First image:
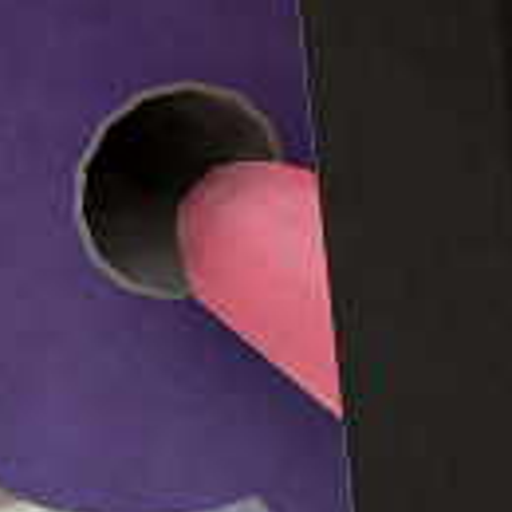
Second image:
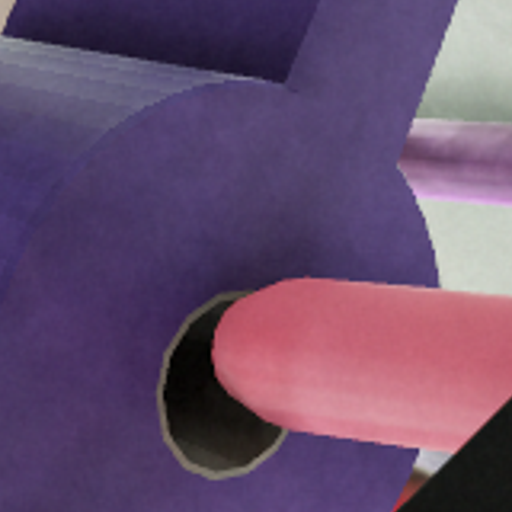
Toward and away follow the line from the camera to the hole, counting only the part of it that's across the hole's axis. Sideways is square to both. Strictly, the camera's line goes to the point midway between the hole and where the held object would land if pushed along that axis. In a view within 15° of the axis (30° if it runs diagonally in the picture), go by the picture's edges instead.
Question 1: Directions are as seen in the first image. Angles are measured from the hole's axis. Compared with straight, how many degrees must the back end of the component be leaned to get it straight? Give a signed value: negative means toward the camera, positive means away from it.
-6.4°
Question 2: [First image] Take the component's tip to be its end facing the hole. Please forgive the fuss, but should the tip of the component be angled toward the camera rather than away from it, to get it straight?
No
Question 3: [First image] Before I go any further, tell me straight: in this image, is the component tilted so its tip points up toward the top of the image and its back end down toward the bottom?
Yes
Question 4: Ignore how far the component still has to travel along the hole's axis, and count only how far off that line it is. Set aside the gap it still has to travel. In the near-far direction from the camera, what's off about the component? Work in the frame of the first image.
It's too far from the camera.
